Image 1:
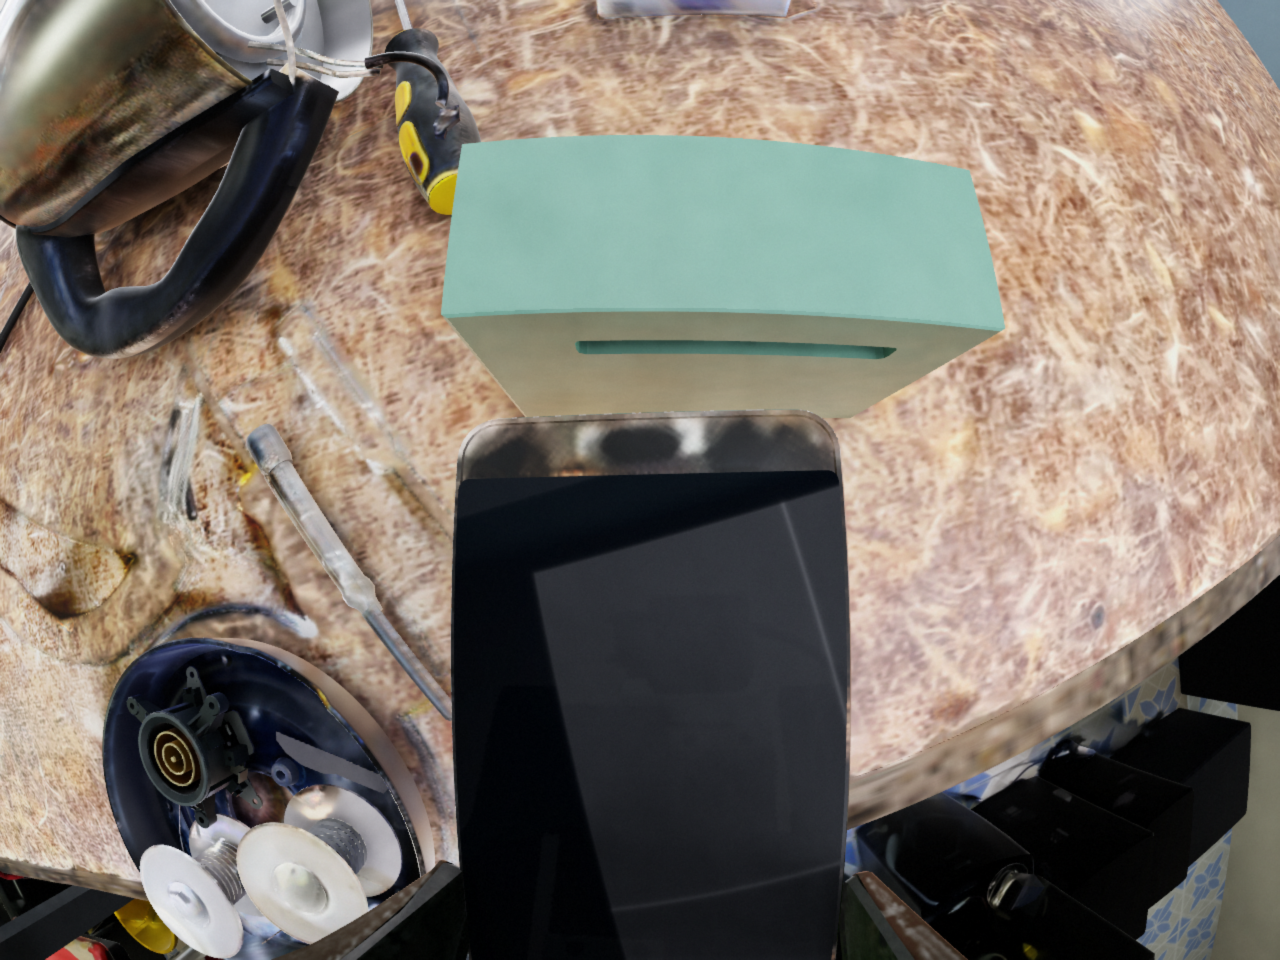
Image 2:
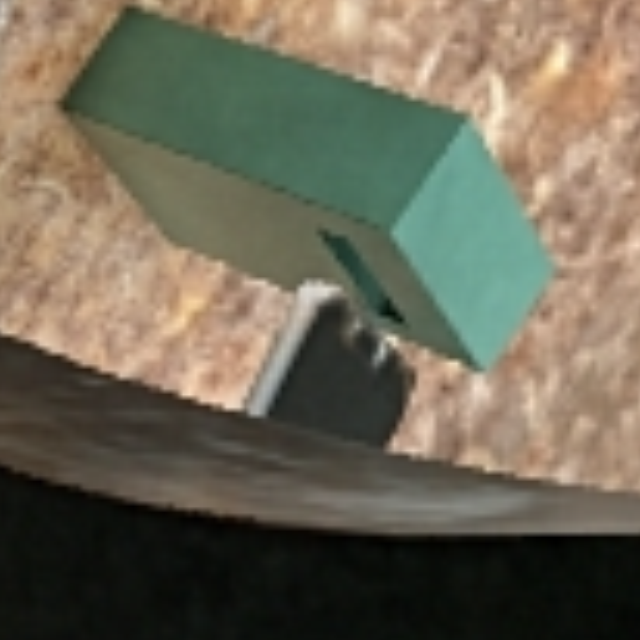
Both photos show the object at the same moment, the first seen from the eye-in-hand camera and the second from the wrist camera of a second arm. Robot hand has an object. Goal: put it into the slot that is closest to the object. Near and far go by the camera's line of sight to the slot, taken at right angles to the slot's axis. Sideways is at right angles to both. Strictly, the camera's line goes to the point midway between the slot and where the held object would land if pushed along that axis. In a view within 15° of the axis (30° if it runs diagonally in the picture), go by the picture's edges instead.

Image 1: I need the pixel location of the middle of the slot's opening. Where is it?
(741,348)
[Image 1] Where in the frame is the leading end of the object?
(645,416)
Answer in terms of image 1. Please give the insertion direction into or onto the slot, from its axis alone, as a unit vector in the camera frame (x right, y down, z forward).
[-0.01, -0.99, 0.10]
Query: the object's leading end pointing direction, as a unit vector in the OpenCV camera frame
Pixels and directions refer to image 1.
[-0.01, -0.98, 0.21]
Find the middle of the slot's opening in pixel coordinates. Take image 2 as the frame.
(362,278)
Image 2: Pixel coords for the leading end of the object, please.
(364,324)
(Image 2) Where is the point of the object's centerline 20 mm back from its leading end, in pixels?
(336,381)
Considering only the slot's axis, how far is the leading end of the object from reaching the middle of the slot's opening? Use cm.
1.87 cm
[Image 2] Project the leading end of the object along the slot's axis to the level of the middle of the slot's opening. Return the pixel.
(399,273)
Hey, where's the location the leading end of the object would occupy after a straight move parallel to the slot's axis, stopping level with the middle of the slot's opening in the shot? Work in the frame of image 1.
(644,323)
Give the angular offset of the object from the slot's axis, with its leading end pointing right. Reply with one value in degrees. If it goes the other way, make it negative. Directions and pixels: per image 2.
-6
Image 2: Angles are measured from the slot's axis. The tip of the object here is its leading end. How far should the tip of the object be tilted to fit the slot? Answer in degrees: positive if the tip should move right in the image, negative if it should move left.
+6°
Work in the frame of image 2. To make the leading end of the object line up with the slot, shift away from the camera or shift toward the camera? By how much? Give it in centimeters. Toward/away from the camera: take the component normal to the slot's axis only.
2.55 cm away
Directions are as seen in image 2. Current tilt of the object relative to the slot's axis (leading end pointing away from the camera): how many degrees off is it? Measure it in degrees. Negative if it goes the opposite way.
+3
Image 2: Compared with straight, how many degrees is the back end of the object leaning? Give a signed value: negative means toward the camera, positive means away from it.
-3°
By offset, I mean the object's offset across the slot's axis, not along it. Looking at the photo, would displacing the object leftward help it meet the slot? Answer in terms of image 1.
No
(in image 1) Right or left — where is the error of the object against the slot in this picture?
Left
